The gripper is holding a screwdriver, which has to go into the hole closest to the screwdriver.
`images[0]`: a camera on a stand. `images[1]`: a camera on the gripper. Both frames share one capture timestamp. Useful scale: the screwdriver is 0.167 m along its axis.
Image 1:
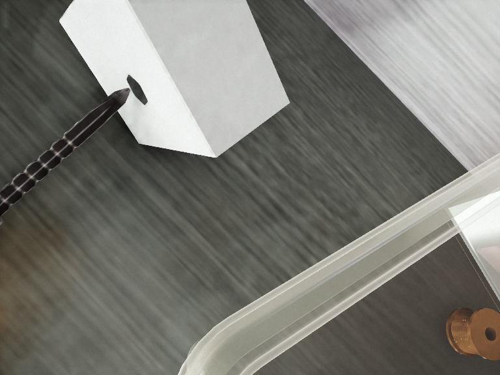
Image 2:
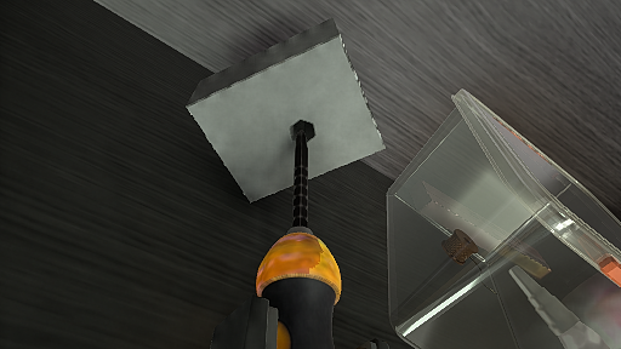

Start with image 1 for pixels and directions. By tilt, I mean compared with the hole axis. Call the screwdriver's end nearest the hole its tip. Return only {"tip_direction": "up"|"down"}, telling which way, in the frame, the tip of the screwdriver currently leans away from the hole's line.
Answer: {"tip_direction": "up"}
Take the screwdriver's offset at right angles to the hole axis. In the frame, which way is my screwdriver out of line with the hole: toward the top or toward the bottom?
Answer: top
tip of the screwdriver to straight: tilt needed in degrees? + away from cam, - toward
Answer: +7.9°
